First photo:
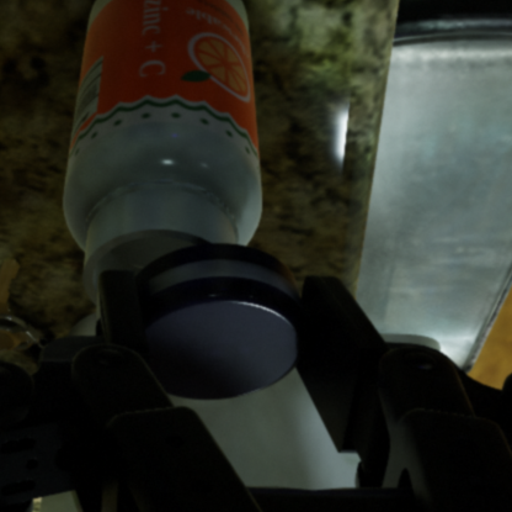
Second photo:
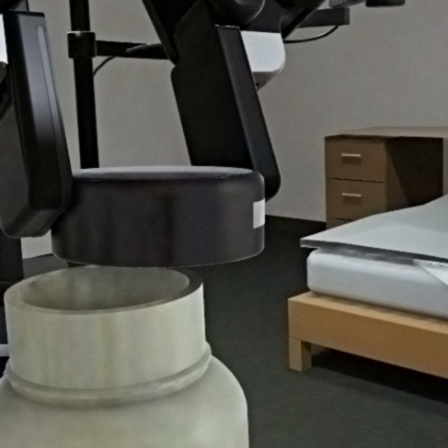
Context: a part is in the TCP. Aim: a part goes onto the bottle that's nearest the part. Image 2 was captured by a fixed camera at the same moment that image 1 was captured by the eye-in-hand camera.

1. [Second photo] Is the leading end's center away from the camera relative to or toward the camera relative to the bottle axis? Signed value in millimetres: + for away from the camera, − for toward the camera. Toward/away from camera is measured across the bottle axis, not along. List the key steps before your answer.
The second photo: leading end at (158, 249), bottle at (104, 285)
The first photo: leading end at (209, 302), bottle at (158, 282)
Let g be the gap along the axis, d the offset away from the second photo's camera, and s the offset to the right in the second photo
s ≈ 10.4 mm
In the second photo it looks 6.0 mm out along the axis: 0.97 g + 0.25 d - 0.01 s = 6.0
In the first photo it looks 4.1 mm out along the axis: 0.77 g - 0.55 d + 0.32 s = 4.1
Solving: g = 4.9 mm, d = 5.4 mm
Answer: 5.4

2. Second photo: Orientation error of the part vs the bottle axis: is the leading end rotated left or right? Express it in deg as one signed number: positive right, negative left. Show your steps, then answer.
Leading end at (158, 249)
10 mm back along its center line: (157, 196)
If it were straight, that would be at (155, 197)
The difference has a component of 2.4 px right
At about 5.35 px/mm, that's 2.4 / 5.35 = 0.4 mm
Its rear end leans asin(0.4 / 10) = 2° that way, so its leading end points left
Answer: -2

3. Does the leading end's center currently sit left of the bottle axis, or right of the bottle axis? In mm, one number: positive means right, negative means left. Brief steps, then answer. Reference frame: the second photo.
Leading end at (158, 249), bottle at (104, 285)
Gap along the axis ≈ 4.9 mm
Pushed straight on, it lands at (160, 274)
Its miss has a component of 56.3 px right
Scale that way ≈ 5.4 px/mm
Offset = 56.3 / 5.4 = 10.4 mm
Answer: 10.4

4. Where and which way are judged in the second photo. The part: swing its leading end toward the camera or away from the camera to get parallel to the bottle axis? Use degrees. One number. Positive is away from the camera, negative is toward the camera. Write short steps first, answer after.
If it were straight, the part would be seen about 78° from end-on
It's seen about 81° from end-on
Its rear end leans 81 - 78 = 3° away from the camera, so its leading end points toward the camera
Answer: 3
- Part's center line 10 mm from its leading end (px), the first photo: (213, 337)
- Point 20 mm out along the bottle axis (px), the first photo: (156, 353)
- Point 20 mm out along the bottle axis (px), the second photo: (96, 177)
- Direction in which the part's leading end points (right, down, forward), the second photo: [0.01, 0.99, 0.12]
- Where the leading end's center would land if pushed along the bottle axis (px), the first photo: (209, 285)
